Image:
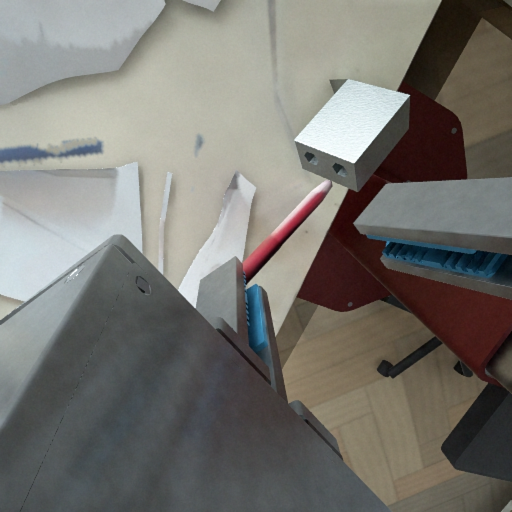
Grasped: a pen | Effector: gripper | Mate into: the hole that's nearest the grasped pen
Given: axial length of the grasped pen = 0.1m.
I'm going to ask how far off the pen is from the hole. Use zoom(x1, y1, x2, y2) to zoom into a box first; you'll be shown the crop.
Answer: zoom(270, 130, 370, 230)
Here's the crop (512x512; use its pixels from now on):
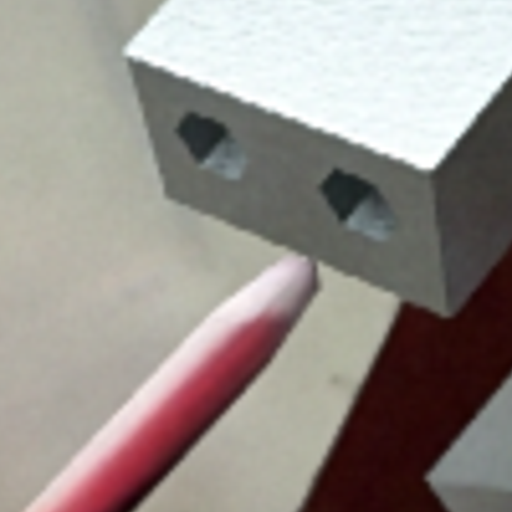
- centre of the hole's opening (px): [358, 204]
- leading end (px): [315, 260]
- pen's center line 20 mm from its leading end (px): [206, 377]
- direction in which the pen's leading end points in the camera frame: [0.65, -0.69, 0.31]
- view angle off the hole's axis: 60°
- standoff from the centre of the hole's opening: 8.8 mm
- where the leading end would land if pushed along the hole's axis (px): [360, 205]
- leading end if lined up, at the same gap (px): [313, 259]

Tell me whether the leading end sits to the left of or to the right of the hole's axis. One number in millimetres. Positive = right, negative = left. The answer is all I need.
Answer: 0.3

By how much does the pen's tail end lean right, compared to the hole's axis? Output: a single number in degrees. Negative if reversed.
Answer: -3

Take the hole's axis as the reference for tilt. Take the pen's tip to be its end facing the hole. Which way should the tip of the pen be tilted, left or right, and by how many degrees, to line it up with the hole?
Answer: Left, 3 degrees

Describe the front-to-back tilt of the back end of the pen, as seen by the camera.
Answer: Leaning toward the camera

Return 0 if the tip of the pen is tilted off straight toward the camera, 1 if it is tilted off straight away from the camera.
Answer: 1
